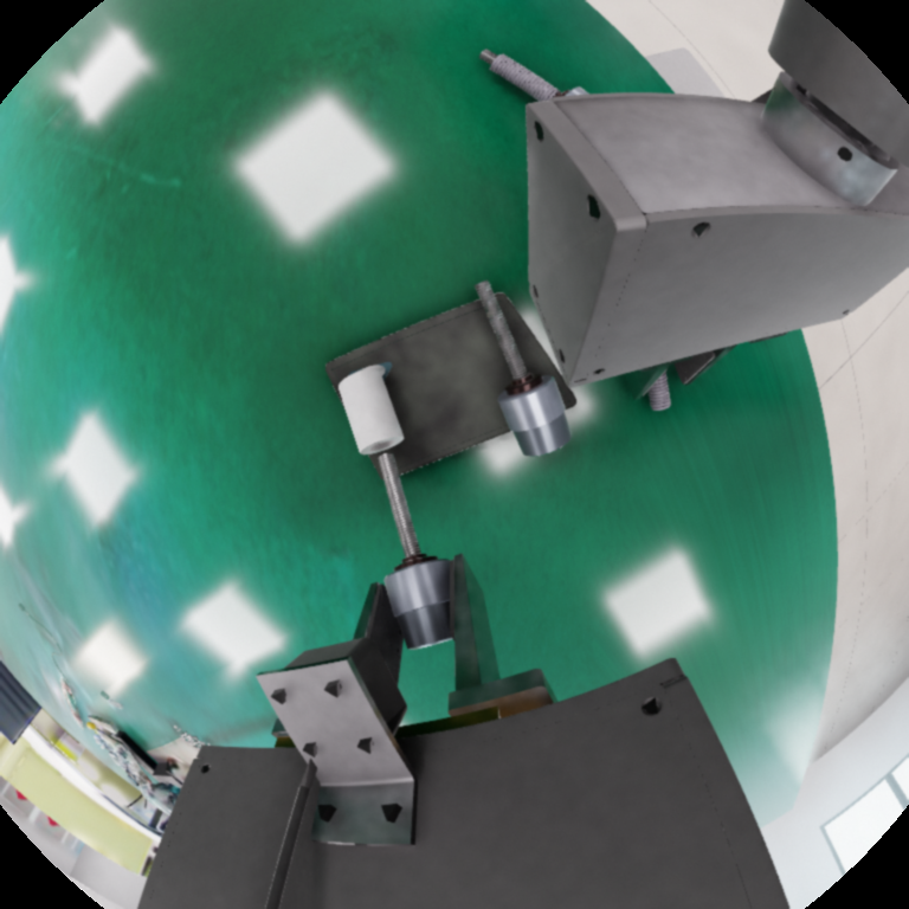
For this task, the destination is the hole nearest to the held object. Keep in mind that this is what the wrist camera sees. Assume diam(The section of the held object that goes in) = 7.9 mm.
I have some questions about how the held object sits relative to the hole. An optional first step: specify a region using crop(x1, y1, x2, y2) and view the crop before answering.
crop(330, 420, 450, 540)
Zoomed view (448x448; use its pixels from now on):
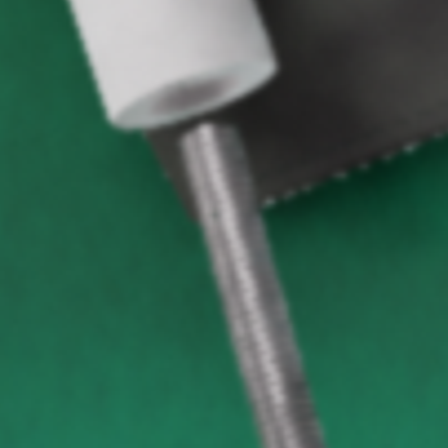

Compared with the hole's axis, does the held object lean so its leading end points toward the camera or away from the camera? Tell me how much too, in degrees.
away, 14°

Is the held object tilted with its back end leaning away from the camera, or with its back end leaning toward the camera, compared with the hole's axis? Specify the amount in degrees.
toward, 14°

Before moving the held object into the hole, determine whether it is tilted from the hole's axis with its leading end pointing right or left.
right

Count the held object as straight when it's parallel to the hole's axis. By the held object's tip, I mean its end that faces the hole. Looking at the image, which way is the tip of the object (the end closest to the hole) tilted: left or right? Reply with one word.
right

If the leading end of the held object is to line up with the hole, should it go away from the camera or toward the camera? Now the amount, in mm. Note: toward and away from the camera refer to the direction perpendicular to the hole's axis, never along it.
Can't tell exactly from this view: somewhere between 4.0 mm toward and 7.0 mm away. I'd look again from closer, or from another side.
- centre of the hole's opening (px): [194, 95]
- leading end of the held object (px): [209, 138]
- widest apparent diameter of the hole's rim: 100 px
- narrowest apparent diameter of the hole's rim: 22 px
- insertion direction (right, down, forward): [-0.36, -0.92, 0.14]
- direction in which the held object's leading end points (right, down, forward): [-0.30, -0.87, 0.39]
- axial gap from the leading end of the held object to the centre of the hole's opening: 6.1 mm
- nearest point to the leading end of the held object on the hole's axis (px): [209, 138]
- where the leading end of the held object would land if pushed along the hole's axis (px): [194, 95]
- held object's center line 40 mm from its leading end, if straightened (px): [314, 421]
